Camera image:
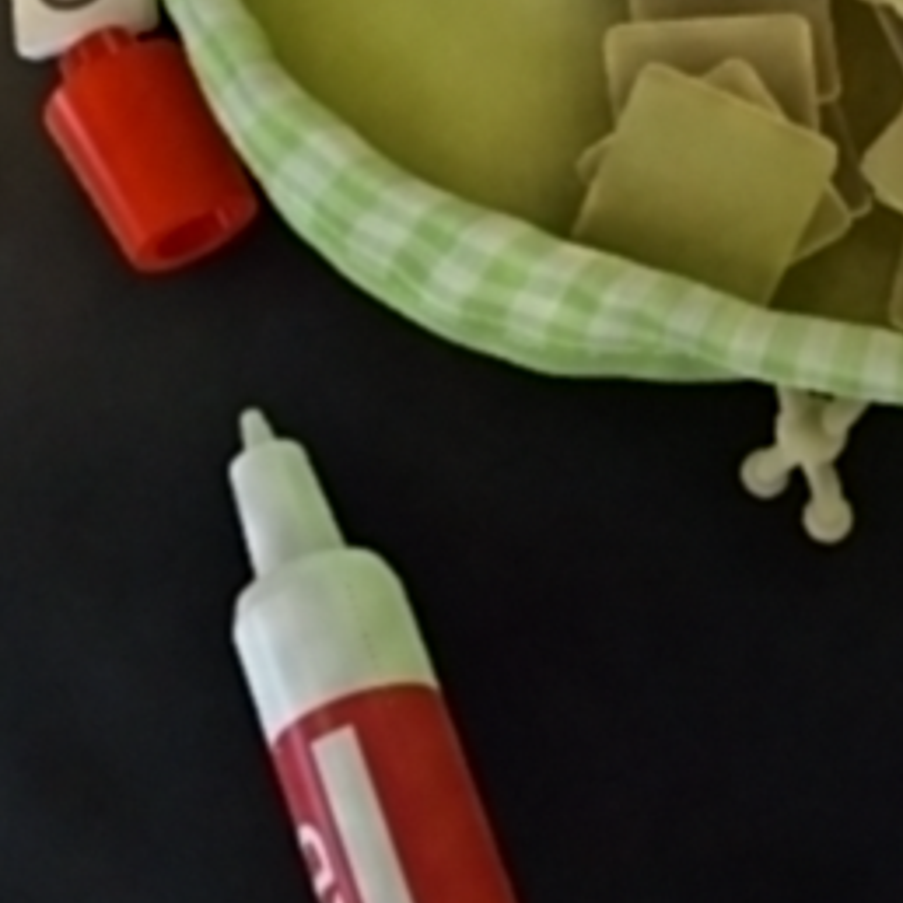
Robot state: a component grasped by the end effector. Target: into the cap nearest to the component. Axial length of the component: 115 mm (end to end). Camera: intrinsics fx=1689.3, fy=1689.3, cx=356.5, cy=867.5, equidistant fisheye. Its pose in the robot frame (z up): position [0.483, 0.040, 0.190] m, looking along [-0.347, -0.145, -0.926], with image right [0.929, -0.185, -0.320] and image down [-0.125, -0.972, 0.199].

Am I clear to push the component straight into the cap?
No. Tilt the component's rear end 7 degrees to the right and 18 degrees further from the camera, pivoting on its leading end. Move the component 4.2 mm to the right and 7.7 mm further from the camera. Then guide it straight in.
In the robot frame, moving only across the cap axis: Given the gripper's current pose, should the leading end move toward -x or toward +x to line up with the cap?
+x
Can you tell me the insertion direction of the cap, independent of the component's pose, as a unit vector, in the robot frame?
[-0.30, 0.95, 0.00]
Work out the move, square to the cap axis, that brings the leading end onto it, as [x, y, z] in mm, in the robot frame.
[1.6, 0.5, -8.6]
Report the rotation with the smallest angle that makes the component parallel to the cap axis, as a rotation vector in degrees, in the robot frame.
[18, 6, 2]
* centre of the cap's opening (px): (196, 234)
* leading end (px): (250, 414)
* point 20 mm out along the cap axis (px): (273, 378)
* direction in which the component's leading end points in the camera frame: [-0.30, -0.92, 0.26]
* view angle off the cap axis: 70 degrees
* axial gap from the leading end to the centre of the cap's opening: 24.2 mm
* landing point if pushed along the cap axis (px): (153, 231)
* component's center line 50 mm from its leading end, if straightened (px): (461, 821)
